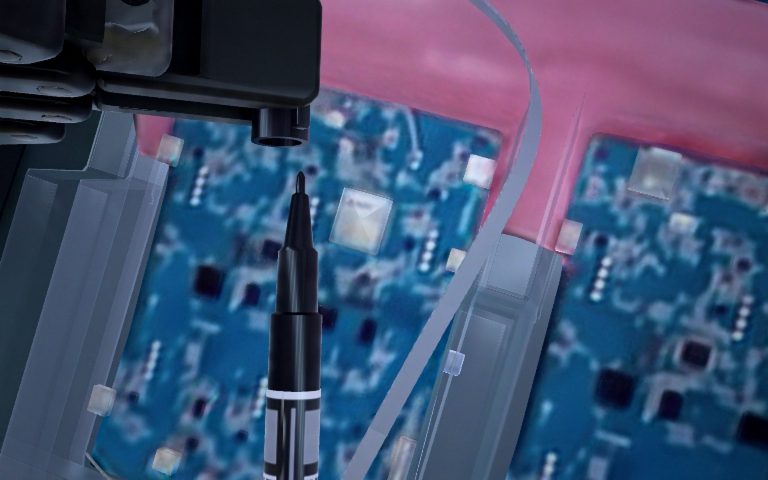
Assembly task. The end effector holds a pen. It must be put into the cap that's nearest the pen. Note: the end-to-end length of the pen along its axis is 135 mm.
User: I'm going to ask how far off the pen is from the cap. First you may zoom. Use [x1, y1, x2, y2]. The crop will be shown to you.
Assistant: [190, 60, 440, 310]
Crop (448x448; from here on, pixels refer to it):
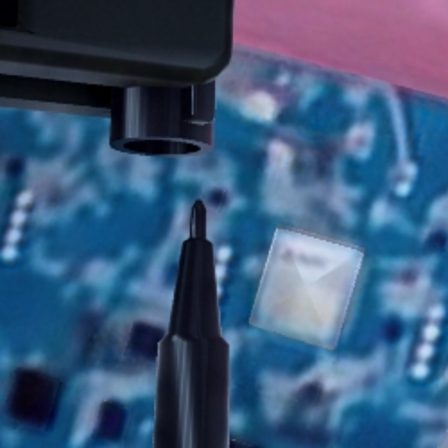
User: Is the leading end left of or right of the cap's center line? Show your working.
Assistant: Leading end at [199, 200], cap at [161, 146]
Gap along the axis ≈ 5.9 mm
Pushed straight in, it lands at [201, 144]
Its miss has a component of 39.6 px right
Scale that way ≈ 9.61 px/mm
Offset = 39.6 / 9.61 = 4.1 mm
=> Right
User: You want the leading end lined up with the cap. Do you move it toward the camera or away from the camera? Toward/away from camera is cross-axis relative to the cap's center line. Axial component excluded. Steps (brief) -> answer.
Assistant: Leading end at [199, 200], cap at [161, 146]
Gap along the axis ≈ 5.9 mm
Pushed straight in, it lands at [201, 144]
Its miss has a component of 4.3 px toward the camera
Scale that way ≈ 1.84 px/mm
Offset = 4.3 / 1.84 = 2.3 mm
=> Away
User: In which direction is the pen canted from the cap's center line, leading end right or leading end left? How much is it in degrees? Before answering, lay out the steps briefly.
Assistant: Leading end at [199, 200]
20 mm back along its center line: [192, 392]
If it were straight, that would be at [191, 392]
The difference has a component of 1.4 px right
At about 9.77 px/mm, that's 1.4 / 9.77 = 0.1 mm
Its back end leans asin(0.1 / 20) = 0° that way
=> 0°
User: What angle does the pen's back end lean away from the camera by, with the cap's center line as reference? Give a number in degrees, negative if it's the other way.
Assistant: 0
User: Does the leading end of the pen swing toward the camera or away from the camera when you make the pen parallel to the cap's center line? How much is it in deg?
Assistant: 0°
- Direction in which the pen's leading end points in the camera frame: [0.03, -1.00, 0.07]
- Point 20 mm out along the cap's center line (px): [153, 335]
